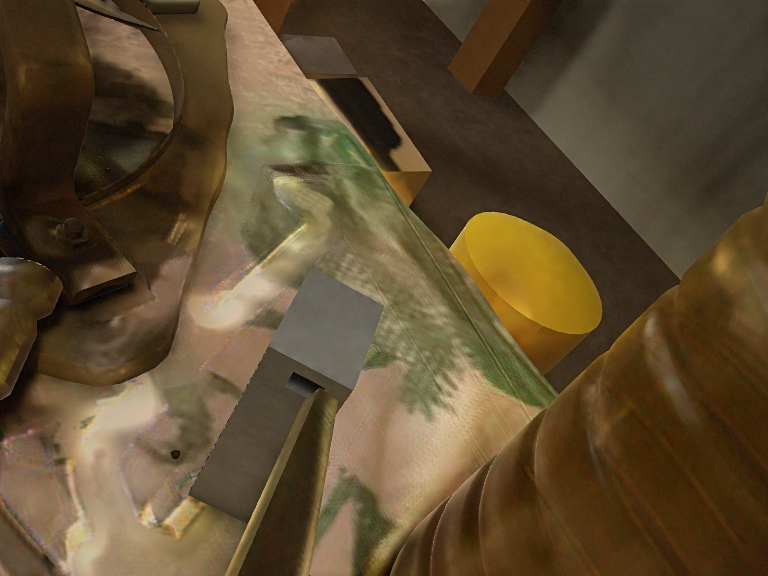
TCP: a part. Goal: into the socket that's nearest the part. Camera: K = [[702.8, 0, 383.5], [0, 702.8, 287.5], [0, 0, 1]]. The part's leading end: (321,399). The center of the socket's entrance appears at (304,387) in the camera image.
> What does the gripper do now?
Tilt the part's rear end 4° to the left and 9° away from the viewer, pivoting on its leading end. Turn it 15° anticlockwise, as seen from its rear end. Move the part 4.2 mm to the left and 15.4 mm away from the viewer. Then push it straight in.
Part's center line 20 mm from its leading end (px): (299,473)
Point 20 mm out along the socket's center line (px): (274,455)
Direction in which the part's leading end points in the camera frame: [0.11, -0.49, 0.87]
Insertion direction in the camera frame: [0.22, -0.58, 0.79]
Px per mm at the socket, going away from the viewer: 3.0
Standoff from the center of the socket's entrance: 15.2 mm
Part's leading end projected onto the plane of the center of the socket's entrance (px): (342,349)
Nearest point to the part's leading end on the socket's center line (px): (282,437)
